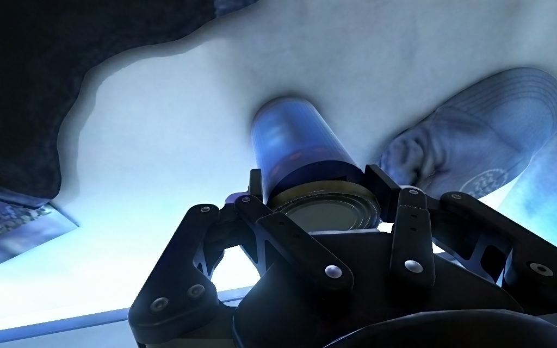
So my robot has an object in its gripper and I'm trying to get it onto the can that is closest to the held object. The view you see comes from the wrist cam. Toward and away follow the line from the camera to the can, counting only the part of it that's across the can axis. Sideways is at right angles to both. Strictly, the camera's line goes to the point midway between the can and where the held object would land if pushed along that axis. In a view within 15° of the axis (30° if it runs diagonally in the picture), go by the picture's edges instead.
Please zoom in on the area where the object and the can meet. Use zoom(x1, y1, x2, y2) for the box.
zoom(200, 100, 430, 330)
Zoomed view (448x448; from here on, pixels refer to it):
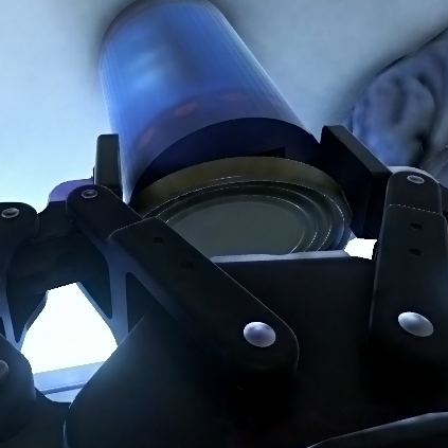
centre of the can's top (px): (230, 203)
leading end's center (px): (228, 231)
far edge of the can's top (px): (253, 259)
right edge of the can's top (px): (328, 163)
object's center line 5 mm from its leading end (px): (231, 245)
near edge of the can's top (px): (200, 129)
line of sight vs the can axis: 49°
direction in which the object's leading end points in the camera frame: [-0.07, -0.73, 0.68]
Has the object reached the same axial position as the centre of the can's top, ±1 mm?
no
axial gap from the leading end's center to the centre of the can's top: 14.8 mm
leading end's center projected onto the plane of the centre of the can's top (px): (215, 199)
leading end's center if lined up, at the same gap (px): (244, 235)
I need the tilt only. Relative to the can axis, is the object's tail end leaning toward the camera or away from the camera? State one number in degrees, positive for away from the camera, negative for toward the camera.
+6
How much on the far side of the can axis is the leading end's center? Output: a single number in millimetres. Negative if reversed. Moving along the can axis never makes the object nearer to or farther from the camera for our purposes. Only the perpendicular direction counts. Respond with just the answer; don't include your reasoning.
-4.5
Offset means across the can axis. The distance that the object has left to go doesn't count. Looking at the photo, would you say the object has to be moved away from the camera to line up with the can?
Yes
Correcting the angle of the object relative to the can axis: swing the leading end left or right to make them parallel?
left
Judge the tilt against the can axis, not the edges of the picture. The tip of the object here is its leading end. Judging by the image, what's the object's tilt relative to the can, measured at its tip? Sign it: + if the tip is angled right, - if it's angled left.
9°
